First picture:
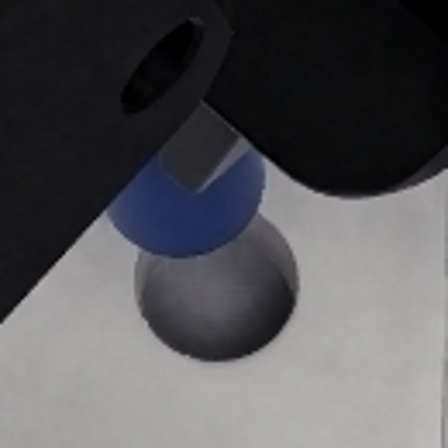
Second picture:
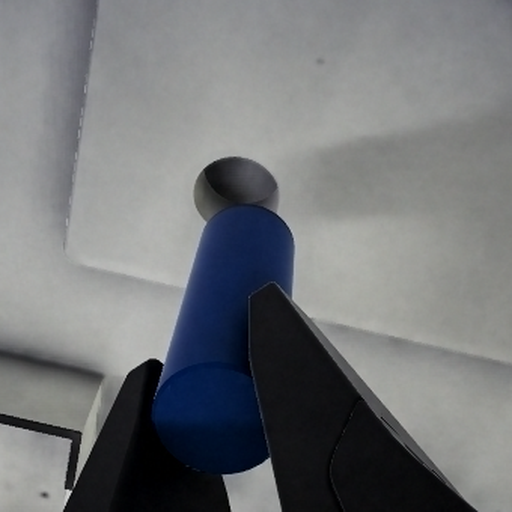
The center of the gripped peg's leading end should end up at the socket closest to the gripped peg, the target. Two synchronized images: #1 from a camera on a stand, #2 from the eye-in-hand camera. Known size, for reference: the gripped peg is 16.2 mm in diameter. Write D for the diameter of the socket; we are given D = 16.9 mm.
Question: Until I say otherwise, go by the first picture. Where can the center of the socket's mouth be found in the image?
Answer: [215, 281]
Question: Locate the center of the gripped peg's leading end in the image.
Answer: [182, 178]
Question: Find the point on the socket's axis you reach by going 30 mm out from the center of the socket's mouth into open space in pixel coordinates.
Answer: [214, 199]
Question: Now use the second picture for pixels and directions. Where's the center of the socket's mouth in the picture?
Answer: [236, 196]
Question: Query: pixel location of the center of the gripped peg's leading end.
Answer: [247, 246]
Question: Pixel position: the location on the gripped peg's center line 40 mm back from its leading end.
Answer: [225, 379]
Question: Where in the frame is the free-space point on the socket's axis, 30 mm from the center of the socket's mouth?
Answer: [216, 277]
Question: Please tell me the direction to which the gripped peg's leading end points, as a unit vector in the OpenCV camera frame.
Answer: [0.06, -0.37, 0.93]
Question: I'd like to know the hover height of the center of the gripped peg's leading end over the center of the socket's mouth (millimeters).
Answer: 23.6 mm
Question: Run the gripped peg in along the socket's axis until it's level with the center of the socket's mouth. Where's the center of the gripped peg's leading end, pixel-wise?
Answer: [259, 186]
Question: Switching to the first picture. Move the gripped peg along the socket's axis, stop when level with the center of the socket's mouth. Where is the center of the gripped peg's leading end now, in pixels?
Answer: [185, 244]
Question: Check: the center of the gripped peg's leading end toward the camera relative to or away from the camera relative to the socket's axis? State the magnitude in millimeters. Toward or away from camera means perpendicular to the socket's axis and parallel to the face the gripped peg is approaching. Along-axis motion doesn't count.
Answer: Away, 4.1 mm
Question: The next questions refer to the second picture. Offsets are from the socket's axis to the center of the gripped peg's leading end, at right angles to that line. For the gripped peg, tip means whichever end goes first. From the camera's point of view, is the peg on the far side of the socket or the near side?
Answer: The near side
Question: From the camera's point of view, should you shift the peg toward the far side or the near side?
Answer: The far side
